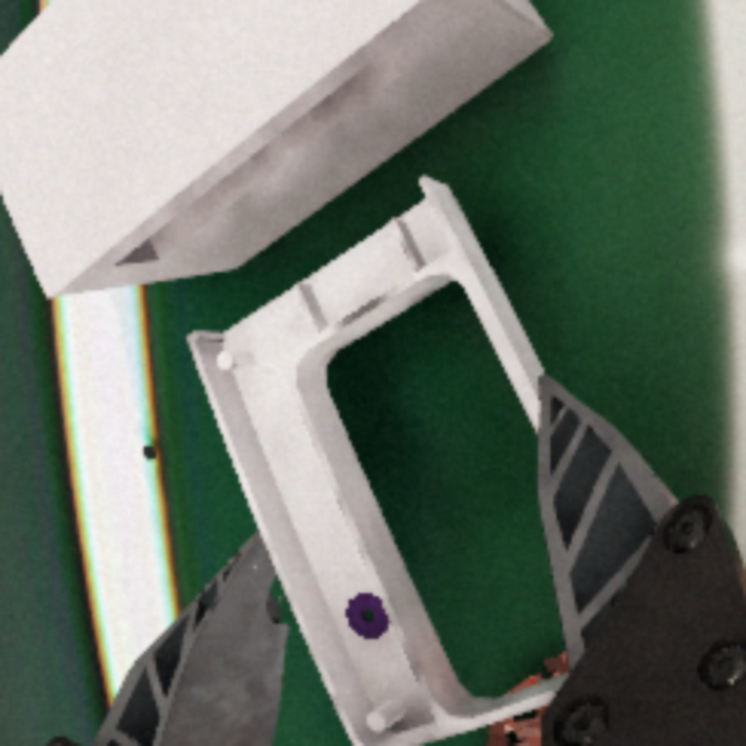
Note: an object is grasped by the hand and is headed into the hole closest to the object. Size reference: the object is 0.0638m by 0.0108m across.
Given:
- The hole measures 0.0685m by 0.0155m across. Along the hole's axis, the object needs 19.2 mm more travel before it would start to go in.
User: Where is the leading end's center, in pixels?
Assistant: (311, 266)
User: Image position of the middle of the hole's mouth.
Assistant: (250, 174)
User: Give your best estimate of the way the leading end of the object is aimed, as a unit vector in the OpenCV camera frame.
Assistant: [-0.39, -0.81, 0.45]
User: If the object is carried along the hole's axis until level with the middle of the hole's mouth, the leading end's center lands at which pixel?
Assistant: (266, 186)
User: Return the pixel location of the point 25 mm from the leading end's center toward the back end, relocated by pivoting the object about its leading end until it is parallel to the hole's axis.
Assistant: (372, 373)
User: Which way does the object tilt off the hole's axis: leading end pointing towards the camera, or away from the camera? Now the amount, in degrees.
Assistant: Away, 11°
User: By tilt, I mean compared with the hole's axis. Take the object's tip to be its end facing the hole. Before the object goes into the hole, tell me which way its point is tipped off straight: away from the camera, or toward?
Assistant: Away
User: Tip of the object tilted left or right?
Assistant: Right
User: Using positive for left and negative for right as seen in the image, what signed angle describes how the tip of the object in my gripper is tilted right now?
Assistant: -6°
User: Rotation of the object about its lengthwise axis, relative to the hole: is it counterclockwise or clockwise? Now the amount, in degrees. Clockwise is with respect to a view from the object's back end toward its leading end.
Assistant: Clockwise, 1°
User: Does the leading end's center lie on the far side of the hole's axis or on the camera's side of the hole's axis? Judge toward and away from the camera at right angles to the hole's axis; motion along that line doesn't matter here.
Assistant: Far side
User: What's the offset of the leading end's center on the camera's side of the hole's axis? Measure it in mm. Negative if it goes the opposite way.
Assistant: -13.1
